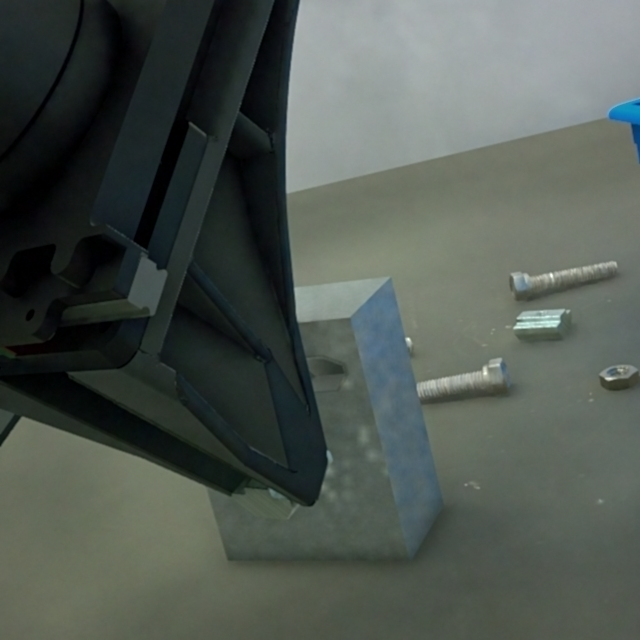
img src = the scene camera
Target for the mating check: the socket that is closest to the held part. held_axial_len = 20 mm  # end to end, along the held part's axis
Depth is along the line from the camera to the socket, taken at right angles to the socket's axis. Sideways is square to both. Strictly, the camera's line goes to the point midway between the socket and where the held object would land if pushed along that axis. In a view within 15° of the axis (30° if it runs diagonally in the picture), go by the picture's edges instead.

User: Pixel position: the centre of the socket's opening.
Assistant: (313, 374)
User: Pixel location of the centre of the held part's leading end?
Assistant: (303, 455)
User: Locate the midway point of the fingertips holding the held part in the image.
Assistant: (290, 441)
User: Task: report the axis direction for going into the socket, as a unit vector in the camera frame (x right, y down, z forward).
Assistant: [0.38, -0.36, 0.85]
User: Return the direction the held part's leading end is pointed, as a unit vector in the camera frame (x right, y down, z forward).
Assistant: [0.51, -0.53, 0.68]
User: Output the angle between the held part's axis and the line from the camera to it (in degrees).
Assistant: 52
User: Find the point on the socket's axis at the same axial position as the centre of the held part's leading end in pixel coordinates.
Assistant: (260, 429)
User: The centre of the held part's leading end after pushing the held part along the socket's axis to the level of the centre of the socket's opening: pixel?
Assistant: (353, 397)
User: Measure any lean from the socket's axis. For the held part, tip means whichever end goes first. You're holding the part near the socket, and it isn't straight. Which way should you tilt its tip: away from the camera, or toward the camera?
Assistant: away
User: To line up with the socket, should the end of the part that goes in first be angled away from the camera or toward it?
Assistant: away
